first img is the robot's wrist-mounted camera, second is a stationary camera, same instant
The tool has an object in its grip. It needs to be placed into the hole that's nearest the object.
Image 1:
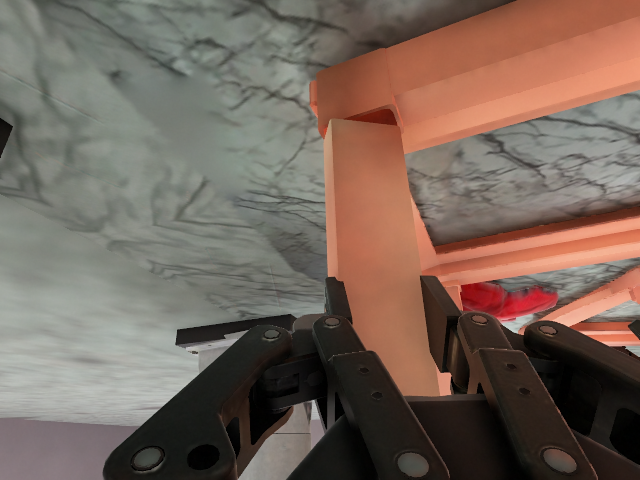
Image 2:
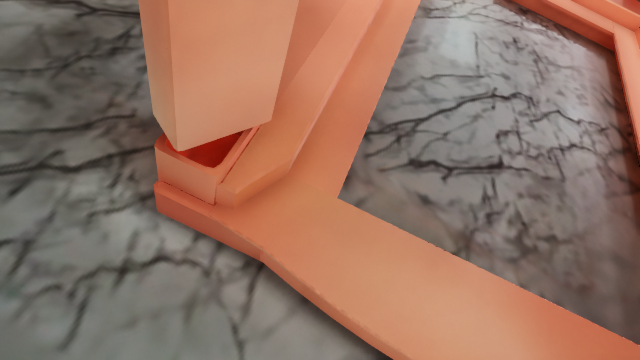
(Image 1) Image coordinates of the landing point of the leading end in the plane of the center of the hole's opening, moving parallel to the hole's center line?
(360, 129)
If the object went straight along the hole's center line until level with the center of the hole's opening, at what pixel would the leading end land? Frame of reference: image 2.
(213, 122)
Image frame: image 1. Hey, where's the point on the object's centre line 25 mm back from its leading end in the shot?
(364, 175)
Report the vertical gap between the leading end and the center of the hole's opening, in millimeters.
4.0
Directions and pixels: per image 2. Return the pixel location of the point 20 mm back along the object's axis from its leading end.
(216, 70)
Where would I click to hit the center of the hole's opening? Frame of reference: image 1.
(361, 130)
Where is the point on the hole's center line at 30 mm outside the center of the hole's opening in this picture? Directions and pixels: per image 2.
(221, 56)
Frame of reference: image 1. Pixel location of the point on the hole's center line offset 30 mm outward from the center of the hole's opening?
(365, 178)
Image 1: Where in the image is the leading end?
(361, 135)
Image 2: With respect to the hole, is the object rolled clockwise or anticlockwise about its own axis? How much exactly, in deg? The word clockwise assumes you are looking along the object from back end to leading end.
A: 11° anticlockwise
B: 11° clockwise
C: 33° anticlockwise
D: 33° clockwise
D
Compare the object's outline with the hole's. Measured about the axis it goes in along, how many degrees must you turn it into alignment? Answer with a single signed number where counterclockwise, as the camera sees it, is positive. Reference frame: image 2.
+33 degrees
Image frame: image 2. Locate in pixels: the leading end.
(214, 115)
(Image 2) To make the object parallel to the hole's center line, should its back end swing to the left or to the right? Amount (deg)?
1° right
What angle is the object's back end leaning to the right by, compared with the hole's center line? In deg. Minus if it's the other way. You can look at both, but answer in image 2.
-1
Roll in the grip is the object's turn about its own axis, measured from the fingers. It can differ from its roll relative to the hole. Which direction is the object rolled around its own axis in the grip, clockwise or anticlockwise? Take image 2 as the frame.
clockwise
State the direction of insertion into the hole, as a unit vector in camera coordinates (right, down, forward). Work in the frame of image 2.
[-0.27, 0.54, 0.80]
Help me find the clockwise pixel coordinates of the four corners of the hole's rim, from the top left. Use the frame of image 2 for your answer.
(216, 81), (263, 104), (215, 172), (159, 145)
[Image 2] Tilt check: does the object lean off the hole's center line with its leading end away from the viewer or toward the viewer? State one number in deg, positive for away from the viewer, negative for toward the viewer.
-1
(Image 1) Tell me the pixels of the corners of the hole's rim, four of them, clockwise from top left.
(320, 128), (391, 106), (401, 132), (335, 152)
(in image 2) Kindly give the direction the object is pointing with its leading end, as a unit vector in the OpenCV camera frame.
[-0.26, 0.54, 0.80]
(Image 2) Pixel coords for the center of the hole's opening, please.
(215, 123)
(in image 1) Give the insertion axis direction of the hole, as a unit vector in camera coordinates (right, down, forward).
[-0.03, -0.89, 0.46]
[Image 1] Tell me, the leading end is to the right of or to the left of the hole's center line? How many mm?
0.4 mm left
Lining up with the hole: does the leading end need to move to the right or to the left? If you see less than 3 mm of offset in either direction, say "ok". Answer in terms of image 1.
ok
